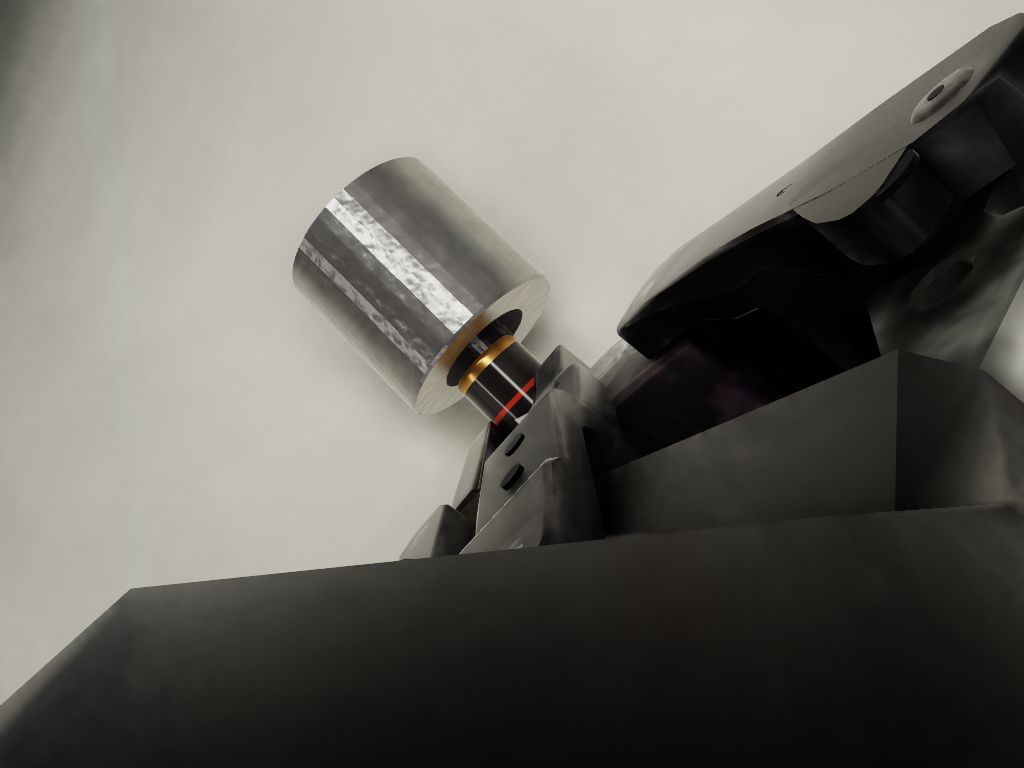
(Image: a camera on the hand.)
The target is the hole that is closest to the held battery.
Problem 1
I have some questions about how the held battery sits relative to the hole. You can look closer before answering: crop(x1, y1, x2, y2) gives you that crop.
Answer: crop(380, 280, 550, 450)
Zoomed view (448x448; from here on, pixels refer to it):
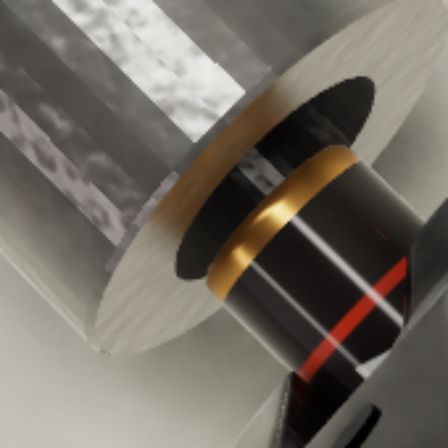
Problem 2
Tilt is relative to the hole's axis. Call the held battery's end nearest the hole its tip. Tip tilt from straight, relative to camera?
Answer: 7° toward the camera.
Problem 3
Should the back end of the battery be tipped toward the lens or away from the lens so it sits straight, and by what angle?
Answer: Toward the lens, 7°
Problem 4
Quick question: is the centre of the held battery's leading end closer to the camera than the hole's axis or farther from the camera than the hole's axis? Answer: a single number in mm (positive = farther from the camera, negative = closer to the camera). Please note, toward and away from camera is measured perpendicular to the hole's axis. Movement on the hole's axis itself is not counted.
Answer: -2.0
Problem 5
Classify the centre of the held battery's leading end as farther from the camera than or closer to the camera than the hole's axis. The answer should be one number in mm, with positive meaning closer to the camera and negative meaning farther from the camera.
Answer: 2.0
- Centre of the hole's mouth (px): (276, 180)
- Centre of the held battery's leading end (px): (269, 210)
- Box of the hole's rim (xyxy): [175, 76, 375, 280]
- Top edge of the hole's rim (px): (374, 80)
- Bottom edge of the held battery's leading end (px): (198, 283)
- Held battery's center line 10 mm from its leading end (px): (372, 309)
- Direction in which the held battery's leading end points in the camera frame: [-0.71, -0.69, 0.10]
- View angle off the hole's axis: 74°
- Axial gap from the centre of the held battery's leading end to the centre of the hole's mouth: 1.7 mm
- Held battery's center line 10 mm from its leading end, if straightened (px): (370, 308)
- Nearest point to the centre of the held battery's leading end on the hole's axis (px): (293, 196)
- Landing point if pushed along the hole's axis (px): (252, 193)
